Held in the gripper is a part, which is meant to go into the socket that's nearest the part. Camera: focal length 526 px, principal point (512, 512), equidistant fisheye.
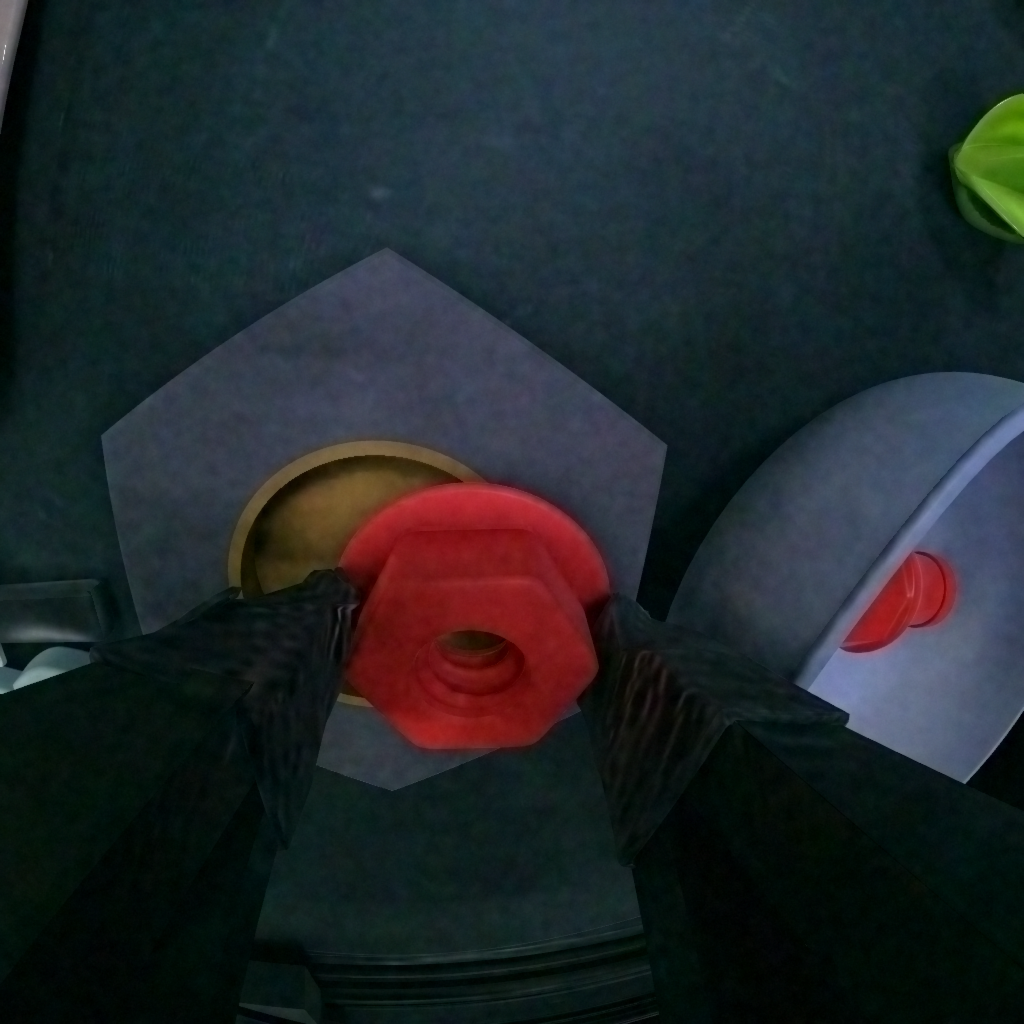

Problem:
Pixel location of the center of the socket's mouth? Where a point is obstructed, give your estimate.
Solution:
(379, 593)

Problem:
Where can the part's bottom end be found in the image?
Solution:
(471, 608)

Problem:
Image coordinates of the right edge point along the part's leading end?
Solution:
(607, 605)

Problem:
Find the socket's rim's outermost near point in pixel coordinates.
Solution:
(364, 455)

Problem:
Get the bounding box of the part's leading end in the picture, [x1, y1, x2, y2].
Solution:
[336, 479, 607, 704]

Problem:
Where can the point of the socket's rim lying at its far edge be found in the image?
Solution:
(394, 698)

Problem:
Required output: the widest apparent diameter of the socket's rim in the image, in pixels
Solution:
280

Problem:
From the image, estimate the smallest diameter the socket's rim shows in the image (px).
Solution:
242

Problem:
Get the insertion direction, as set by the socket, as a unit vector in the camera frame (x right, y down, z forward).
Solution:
[-0.19, -0.39, 0.90]

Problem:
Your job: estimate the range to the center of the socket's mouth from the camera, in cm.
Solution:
7.1 cm

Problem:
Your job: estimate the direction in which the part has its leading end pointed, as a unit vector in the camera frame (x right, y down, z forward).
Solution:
[-0.05, -0.42, 0.91]

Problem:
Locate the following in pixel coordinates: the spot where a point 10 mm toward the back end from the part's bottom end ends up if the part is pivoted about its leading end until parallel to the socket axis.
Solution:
(483, 658)

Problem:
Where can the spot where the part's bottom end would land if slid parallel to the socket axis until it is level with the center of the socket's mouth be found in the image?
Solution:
(466, 586)

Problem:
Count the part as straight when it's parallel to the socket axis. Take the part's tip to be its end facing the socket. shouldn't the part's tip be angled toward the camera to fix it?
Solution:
no

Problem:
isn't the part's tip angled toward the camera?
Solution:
yes

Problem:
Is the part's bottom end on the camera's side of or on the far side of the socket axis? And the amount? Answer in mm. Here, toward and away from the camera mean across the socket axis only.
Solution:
0.2 mm to the camera's side

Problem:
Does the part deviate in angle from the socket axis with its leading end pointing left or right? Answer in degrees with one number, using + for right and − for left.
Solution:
+8

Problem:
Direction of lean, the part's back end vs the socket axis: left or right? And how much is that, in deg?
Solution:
8° left

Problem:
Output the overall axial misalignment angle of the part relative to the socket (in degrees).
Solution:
8
